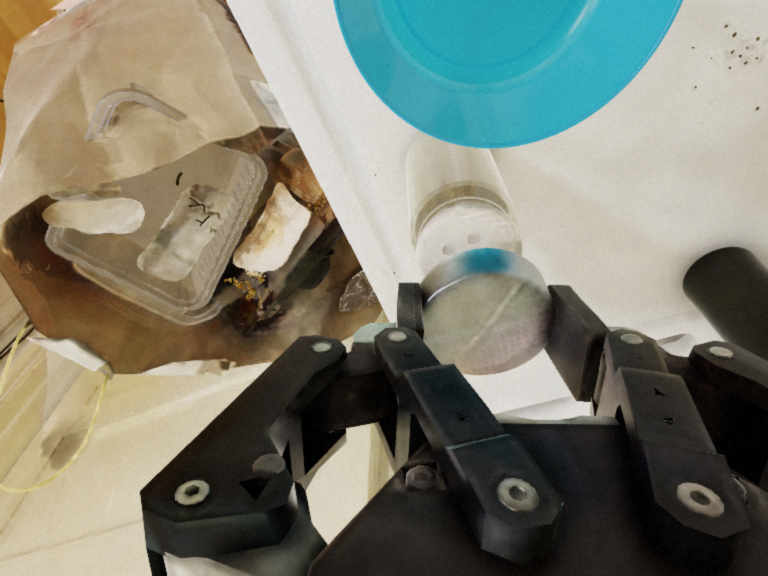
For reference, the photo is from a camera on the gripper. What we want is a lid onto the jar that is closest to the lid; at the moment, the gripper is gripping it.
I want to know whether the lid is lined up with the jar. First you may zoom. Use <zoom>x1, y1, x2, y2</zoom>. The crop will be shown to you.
<zoom>380, 140, 630, 390</zoom>
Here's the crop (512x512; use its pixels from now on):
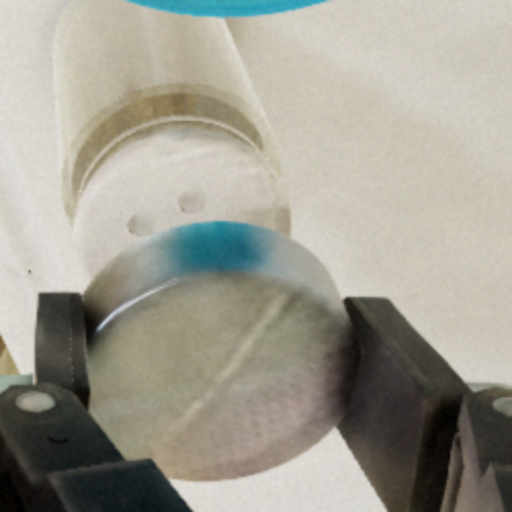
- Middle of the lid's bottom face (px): (204, 331)
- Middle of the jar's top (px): (183, 240)
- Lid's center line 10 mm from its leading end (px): (212, 370)
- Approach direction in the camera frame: [0.01, -0.59, 0.80]
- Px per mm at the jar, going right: 5.7
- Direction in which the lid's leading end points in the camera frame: [0.02, -0.61, 0.79]
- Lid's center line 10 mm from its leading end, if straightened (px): (213, 369)
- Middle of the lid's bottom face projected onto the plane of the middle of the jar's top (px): (190, 270)
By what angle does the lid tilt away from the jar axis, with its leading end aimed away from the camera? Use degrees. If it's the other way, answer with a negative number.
-1
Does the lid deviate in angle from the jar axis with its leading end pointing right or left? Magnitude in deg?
1° right
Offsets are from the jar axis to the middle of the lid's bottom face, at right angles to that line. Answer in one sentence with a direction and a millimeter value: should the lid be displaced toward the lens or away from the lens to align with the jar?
It should be displaced 6.6 mm toward the lens.
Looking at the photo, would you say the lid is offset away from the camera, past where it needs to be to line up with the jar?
Yes
